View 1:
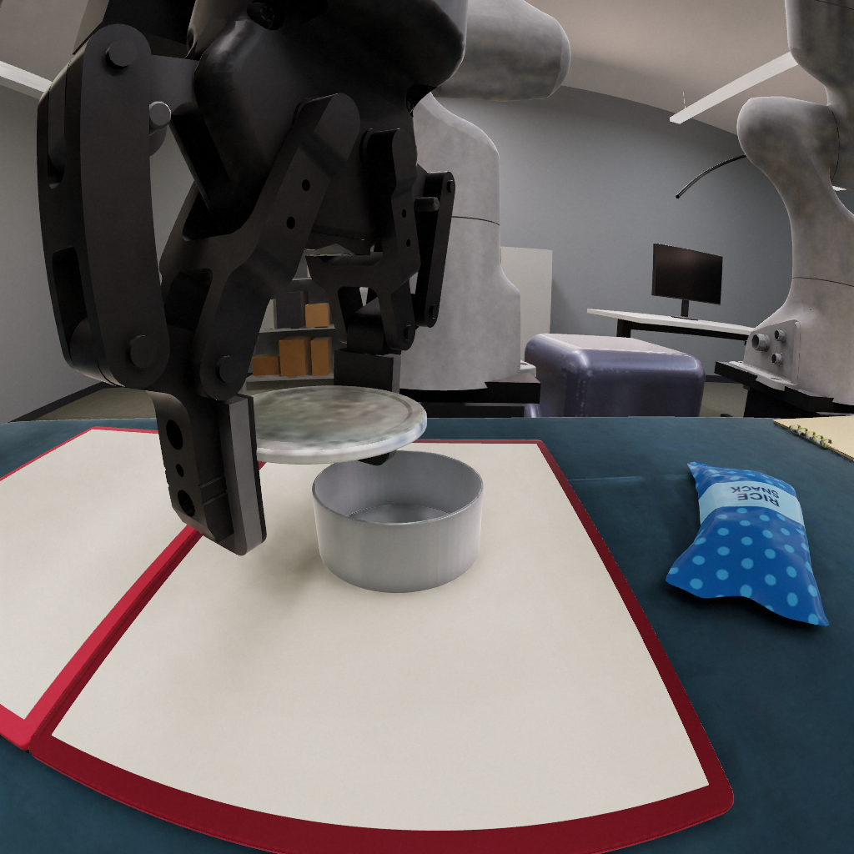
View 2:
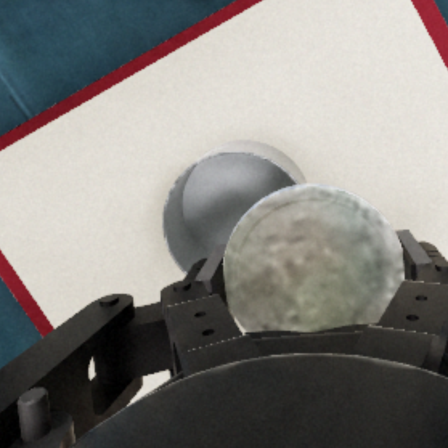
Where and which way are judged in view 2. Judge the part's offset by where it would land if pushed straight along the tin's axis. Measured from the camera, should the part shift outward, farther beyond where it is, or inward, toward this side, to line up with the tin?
Inward
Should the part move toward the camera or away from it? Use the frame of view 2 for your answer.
toward
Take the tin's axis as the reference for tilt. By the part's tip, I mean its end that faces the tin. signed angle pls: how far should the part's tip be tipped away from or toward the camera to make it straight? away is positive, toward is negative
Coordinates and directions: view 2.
-2°
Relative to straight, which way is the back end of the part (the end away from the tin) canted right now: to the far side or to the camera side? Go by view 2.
Camera side
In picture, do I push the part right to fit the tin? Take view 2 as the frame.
No
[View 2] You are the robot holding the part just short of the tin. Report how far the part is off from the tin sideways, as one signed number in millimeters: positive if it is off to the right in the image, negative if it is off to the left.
+29.1 mm
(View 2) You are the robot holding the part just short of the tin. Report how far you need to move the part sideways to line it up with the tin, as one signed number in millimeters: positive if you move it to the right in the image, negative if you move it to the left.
-29.1 mm
